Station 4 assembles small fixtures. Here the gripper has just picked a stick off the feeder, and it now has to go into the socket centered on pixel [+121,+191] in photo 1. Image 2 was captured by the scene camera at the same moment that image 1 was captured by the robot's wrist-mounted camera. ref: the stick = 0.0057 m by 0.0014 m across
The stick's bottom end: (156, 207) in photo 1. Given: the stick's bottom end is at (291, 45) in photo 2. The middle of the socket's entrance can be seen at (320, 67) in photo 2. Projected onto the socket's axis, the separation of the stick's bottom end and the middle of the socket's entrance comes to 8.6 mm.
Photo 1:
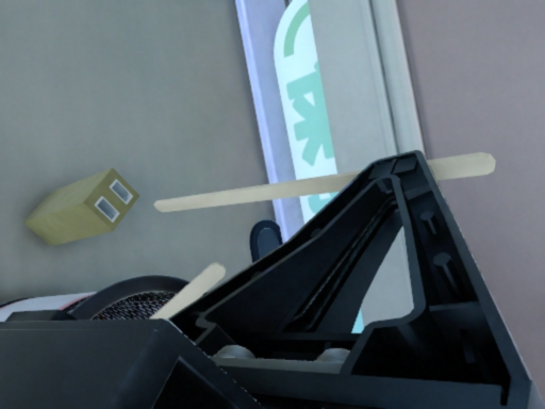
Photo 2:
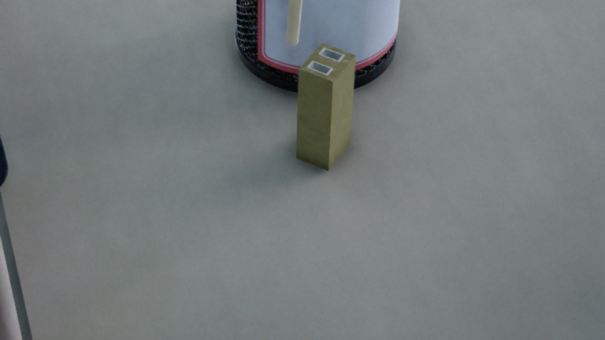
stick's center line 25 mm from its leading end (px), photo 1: (190, 202)
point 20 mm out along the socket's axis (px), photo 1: (149, 182)
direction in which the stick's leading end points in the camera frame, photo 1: [-0.72, 0.08, 0.68]
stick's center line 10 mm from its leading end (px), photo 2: (293, 26)
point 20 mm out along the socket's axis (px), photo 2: (321, 32)
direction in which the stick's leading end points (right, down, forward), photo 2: [-0.09, 0.79, 0.61]
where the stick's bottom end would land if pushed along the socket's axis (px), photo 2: (291, 60)
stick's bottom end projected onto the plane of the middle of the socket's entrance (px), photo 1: (145, 210)

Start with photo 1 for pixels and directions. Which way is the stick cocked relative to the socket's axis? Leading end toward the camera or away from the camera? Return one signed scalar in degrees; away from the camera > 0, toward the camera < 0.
+6

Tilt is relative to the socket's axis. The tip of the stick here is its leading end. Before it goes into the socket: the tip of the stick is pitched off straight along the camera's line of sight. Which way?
Away from the lens

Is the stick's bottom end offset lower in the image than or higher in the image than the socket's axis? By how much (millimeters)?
10.7 mm lower

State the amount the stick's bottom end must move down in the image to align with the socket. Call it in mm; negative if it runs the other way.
-10.7

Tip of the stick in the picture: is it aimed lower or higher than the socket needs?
higher

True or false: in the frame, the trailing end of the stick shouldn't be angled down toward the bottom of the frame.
True

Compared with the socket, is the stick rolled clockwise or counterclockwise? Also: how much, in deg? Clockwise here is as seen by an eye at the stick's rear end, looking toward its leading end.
0°

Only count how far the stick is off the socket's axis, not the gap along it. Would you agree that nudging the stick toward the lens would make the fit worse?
No

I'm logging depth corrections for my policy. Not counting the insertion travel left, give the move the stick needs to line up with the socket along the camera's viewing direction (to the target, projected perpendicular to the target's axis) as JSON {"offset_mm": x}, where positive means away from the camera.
{"offset_mm": -8.8}

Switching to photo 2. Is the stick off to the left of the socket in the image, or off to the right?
It's off to the left.

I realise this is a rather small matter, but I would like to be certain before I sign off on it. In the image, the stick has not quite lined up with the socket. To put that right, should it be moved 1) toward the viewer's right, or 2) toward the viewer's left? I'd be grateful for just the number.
1
